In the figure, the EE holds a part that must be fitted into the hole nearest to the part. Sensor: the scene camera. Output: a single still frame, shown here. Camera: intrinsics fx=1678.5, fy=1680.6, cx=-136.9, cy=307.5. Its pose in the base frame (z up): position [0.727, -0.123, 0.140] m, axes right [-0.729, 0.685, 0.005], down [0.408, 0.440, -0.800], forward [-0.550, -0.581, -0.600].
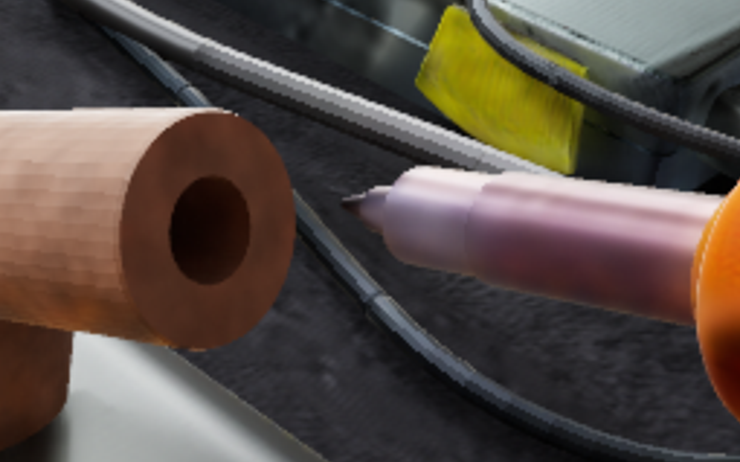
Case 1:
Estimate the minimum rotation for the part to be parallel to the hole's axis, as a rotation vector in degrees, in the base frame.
[2, -3, 6]
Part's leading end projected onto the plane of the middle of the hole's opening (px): (196,196)
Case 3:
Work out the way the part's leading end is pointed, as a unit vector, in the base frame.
[-0.24, -0.89, -0.40]
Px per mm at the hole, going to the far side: 8.6
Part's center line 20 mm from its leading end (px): (552,237)
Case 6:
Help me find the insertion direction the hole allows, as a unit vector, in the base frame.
[-0.12, -0.89, -0.44]
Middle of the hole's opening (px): (210,230)
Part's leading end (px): (344,203)
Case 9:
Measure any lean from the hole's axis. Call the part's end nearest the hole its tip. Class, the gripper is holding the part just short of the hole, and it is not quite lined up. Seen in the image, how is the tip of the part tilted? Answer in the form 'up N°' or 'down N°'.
up 5°
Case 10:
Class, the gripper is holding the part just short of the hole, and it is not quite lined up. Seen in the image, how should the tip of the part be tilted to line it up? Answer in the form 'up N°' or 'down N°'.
down 5°
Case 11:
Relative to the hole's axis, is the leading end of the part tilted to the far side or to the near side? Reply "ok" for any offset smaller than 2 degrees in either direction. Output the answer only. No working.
Far side
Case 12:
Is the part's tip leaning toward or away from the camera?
It's leaning away from the camera.
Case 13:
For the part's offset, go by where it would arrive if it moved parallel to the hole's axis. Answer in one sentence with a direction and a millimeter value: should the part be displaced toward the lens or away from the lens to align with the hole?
It should be displaced 2.0 mm away from the lens.
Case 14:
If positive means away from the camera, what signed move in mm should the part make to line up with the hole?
+2.0 mm
